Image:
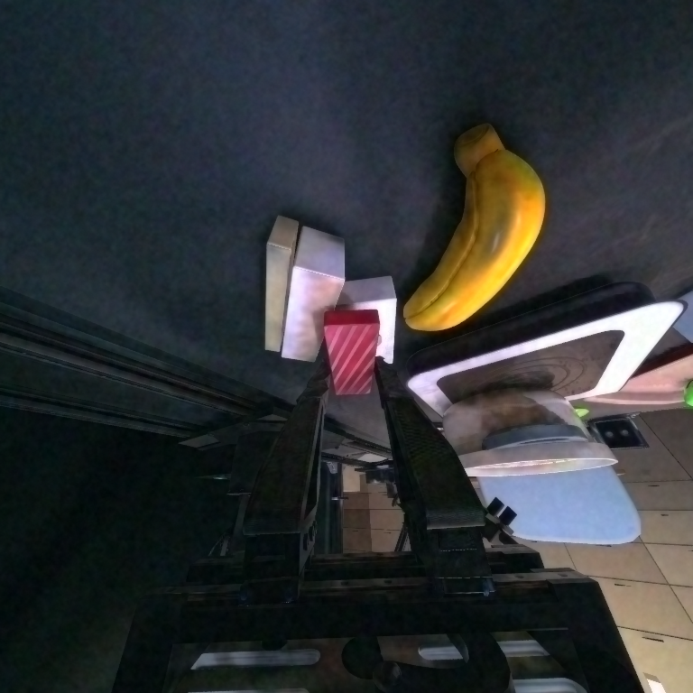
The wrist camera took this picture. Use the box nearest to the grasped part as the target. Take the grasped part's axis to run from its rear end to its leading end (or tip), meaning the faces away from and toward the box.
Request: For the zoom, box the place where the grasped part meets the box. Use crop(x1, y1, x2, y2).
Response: crop(290, 280, 400, 390)
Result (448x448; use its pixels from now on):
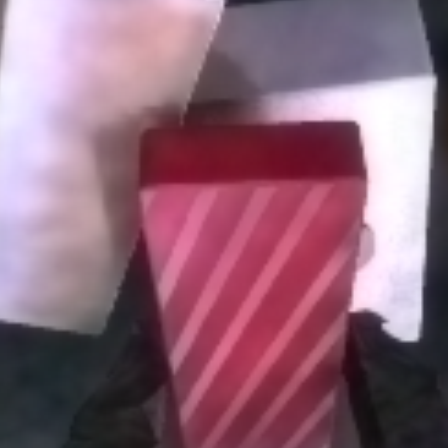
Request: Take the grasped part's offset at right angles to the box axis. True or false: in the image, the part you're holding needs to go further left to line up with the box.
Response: False
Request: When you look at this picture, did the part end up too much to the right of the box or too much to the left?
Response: left
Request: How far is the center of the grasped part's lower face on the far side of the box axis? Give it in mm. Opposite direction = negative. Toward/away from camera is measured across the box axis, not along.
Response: -11.0
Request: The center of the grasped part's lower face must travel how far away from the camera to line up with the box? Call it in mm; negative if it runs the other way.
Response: 11.0
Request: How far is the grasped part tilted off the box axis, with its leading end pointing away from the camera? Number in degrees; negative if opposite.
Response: -1
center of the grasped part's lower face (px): (253, 306)
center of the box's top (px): (319, 251)
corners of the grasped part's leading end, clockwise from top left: (137, 125), (361, 116), (323, 416), (187, 421)
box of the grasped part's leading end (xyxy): [137, 116, 361, 421]
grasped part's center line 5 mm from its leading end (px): (254, 335)
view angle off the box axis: 53 degrees
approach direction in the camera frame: [-0.02, -0.81, 0.59]
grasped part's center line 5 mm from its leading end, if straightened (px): (254, 334)
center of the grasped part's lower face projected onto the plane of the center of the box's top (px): (249, 214)
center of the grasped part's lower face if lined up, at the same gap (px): (327, 340)
